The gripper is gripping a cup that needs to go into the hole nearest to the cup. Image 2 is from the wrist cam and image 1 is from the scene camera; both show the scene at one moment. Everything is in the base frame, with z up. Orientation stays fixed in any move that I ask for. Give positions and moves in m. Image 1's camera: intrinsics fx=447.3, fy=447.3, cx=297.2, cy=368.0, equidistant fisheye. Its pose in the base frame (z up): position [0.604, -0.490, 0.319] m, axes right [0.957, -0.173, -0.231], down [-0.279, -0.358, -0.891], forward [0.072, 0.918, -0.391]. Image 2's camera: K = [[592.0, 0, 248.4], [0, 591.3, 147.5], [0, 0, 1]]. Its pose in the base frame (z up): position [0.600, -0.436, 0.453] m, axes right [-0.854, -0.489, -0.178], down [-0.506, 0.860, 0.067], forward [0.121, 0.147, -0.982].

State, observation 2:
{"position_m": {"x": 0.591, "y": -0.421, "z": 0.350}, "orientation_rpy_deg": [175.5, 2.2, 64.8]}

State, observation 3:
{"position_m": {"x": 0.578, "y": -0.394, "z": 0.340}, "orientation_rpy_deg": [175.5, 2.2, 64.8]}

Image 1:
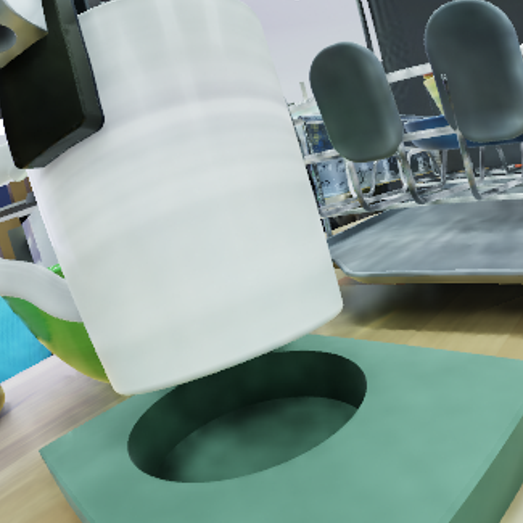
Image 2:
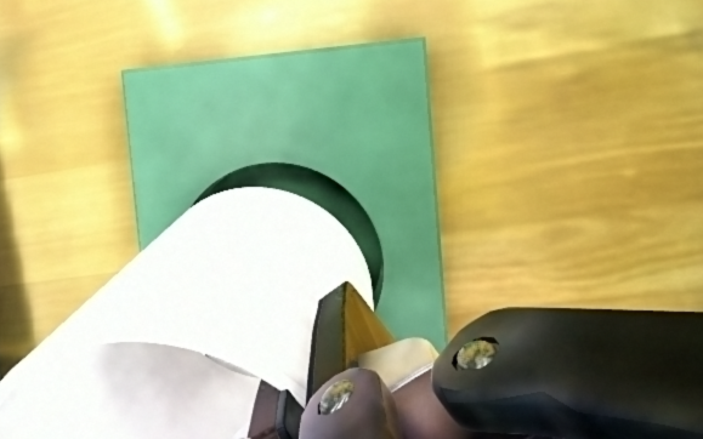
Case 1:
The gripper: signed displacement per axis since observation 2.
{"x": -0.013, "y": 0.027, "z": -0.010}
